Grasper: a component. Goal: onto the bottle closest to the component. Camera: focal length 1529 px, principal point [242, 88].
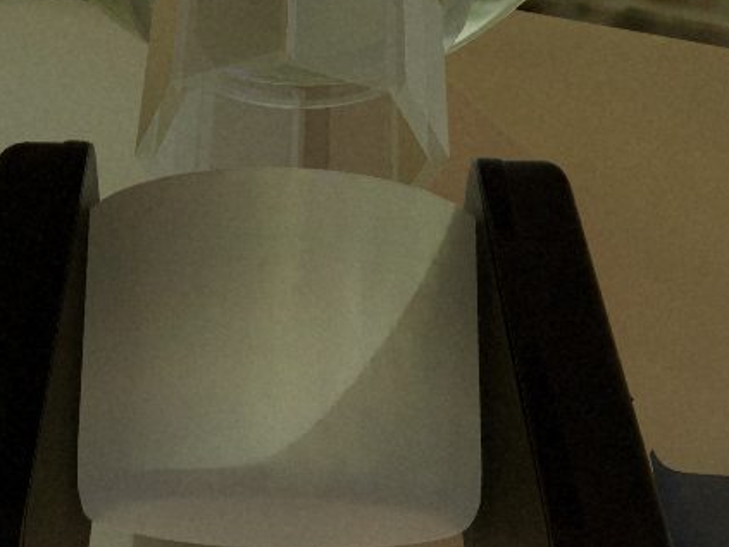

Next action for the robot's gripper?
Tilt the component's rear end 18° closer to the camera, pivoting on its leading end. Then slide it straight on.

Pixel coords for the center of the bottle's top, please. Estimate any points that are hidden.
[290, 157]

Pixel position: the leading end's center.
[282, 238]

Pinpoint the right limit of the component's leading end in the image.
[485, 245]

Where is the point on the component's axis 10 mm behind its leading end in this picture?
[278, 381]

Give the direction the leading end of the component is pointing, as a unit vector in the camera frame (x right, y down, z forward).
[0.04, -0.91, 0.41]

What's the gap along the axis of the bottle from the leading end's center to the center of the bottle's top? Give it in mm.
7.4 mm

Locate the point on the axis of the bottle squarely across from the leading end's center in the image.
[287, 240]

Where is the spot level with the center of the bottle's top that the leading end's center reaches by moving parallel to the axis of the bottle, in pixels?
[285, 156]

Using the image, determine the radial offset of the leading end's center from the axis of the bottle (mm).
0.4

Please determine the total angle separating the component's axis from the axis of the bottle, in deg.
18
